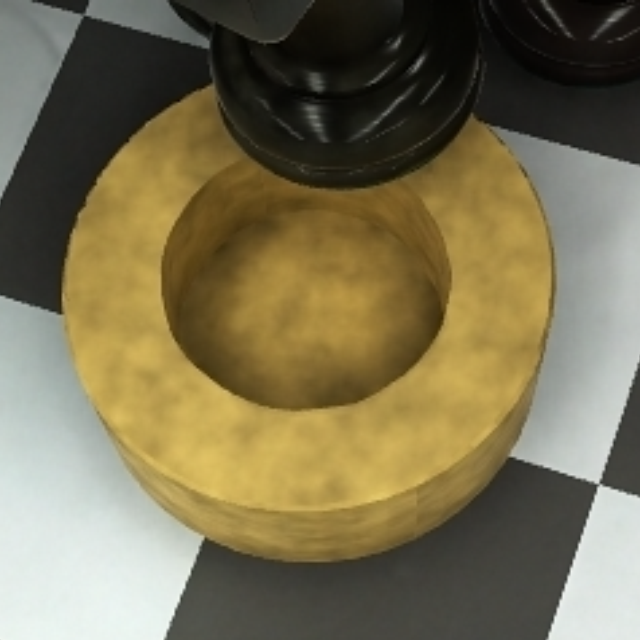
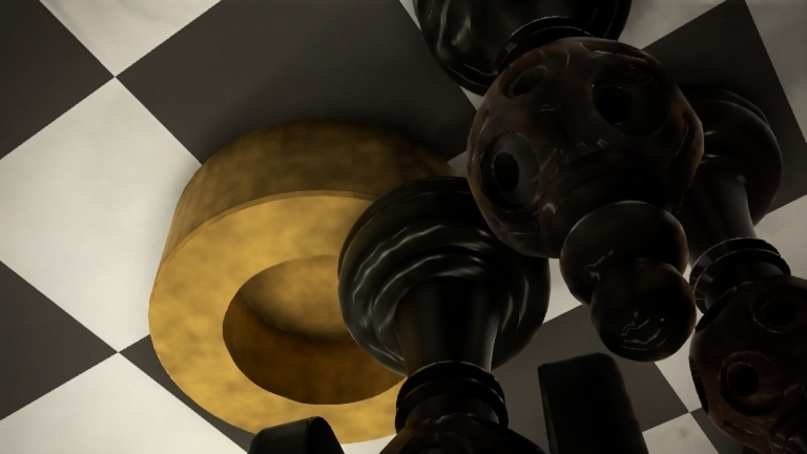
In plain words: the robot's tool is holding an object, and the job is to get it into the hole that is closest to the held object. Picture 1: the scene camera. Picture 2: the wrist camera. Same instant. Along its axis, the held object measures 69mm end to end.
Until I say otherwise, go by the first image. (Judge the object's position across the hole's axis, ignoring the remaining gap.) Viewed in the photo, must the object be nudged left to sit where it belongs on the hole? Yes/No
Yes
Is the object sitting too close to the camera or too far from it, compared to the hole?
Too far
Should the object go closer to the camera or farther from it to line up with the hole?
Closer
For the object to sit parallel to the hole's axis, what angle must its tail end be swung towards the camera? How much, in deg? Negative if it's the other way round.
3
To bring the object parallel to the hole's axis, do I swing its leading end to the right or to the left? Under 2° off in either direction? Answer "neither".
Left
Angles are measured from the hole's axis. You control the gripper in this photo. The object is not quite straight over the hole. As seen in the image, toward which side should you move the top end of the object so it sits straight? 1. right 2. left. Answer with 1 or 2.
1
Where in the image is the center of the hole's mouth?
(304, 274)
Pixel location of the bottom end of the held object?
(349, 77)
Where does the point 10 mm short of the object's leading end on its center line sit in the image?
(338, 17)
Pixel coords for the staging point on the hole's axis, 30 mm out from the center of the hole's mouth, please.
(284, 116)
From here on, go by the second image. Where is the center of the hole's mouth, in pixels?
(326, 335)
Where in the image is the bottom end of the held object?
(444, 265)
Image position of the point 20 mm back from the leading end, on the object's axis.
(451, 364)
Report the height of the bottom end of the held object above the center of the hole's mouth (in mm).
2.1
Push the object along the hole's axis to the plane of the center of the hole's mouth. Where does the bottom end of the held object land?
(442, 255)
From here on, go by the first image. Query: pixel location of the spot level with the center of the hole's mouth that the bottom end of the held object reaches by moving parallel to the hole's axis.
(350, 89)
